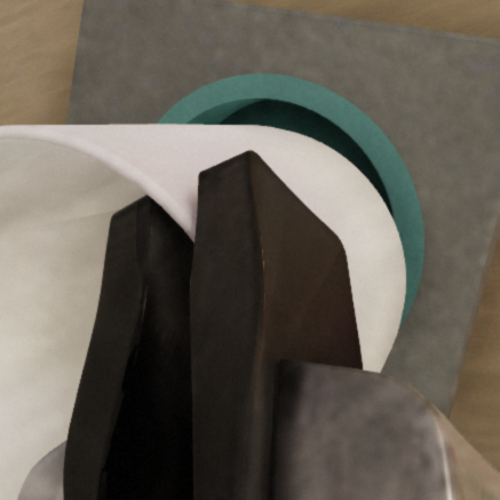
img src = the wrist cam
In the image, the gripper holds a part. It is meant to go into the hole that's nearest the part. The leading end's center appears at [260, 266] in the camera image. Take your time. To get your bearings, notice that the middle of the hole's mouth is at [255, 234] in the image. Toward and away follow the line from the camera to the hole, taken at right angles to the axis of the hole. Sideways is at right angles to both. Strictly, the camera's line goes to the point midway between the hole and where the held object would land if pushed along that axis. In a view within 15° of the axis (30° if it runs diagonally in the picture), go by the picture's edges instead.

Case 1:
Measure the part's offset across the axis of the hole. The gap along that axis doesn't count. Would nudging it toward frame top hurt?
No
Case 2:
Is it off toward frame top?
No
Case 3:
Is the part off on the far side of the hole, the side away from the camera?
No
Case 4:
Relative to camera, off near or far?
Near
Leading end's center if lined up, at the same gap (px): [231, 245]
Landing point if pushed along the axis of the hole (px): [282, 252]
